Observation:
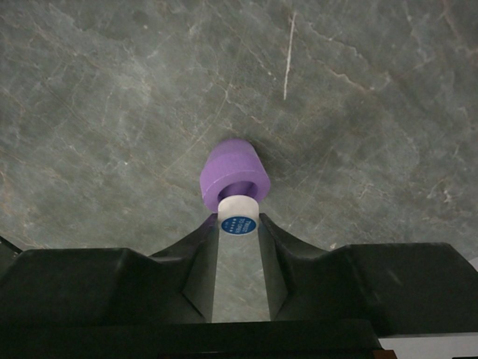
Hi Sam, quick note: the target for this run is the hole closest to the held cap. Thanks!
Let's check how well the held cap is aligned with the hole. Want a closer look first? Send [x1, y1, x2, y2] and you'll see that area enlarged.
[180, 150, 280, 250]
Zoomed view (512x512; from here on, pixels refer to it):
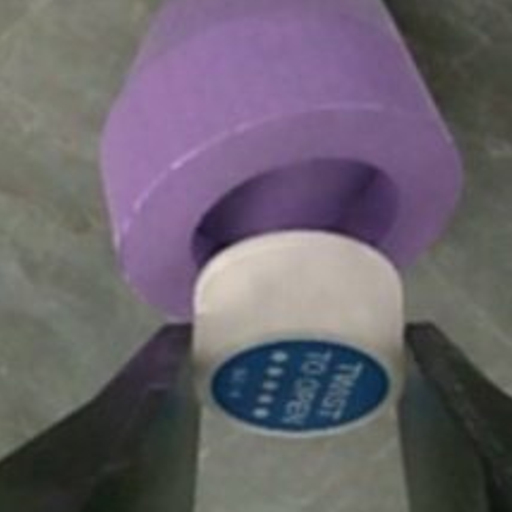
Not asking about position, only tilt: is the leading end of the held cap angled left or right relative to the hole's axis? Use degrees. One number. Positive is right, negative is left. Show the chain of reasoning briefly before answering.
Leading end at [298, 295]
10 mm back along its center line: [299, 353]
If it were straight, that would be at [317, 353]
The difference has a component of 16.4 px left
At about 7.01 px/mm, that's 16.4 / 7.01 = 2.3 mm
Its back end leans asin(2.3 / 10) = 13° that way, so its leading end points right
Final answer: 13
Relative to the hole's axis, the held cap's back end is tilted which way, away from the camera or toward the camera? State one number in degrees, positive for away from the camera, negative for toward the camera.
-7
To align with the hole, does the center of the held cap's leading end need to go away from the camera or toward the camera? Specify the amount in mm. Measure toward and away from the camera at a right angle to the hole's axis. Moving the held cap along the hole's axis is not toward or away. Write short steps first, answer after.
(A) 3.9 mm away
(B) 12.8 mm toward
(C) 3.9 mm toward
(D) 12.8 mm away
Leading end at [298, 295], hole at [297, 229]
Gap along the axis ≈ 8.7 mm
Pushed straight in, it lands at [283, 249]
Its miss has a component of 14.1 px away from the camera
Scale that way ≈ 3.57 px/mm
Offset = 14.1 / 3.57 = 3.9 mm
Final answer: C
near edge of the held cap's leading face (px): [279, 231]
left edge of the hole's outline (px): [193, 264]
